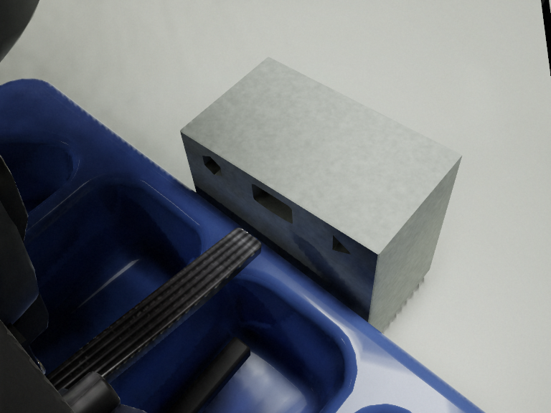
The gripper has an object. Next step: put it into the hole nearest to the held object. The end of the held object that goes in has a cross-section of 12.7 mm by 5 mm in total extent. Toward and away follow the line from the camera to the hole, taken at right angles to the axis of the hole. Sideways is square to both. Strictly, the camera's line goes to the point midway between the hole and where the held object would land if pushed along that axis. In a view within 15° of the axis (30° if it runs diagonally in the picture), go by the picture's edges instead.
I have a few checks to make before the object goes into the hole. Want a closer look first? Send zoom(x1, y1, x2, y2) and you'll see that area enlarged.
zoom(140, 140, 380, 380)
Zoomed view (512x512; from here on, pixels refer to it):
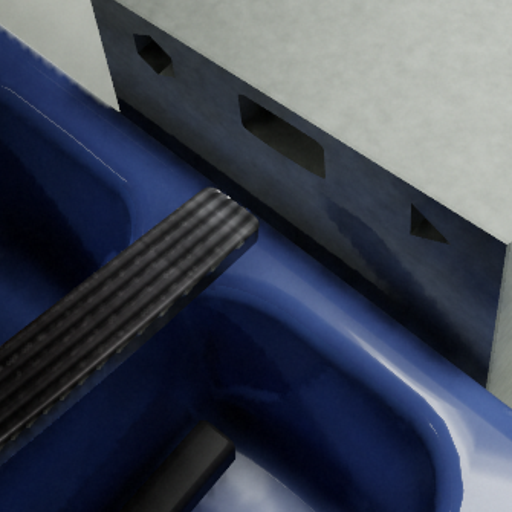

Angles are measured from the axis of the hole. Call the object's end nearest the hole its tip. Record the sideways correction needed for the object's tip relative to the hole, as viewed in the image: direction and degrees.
Left, 5°

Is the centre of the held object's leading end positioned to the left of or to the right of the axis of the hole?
Right

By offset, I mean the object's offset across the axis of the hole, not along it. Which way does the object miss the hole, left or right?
right

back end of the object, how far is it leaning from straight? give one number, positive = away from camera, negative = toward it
-7°

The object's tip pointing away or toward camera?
away

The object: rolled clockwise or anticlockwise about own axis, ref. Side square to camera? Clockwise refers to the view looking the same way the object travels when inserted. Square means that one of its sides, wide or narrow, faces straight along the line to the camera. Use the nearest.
Anticlockwise

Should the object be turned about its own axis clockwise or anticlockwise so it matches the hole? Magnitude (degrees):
Anticlockwise, 1°
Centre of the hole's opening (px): (281, 136)
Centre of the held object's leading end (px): (235, 210)
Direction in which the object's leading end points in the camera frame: [0.66, -0.53, 0.53]
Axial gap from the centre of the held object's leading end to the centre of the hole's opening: 15 mm
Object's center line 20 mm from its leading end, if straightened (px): (149, 298)
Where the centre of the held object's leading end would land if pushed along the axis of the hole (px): (295, 149)
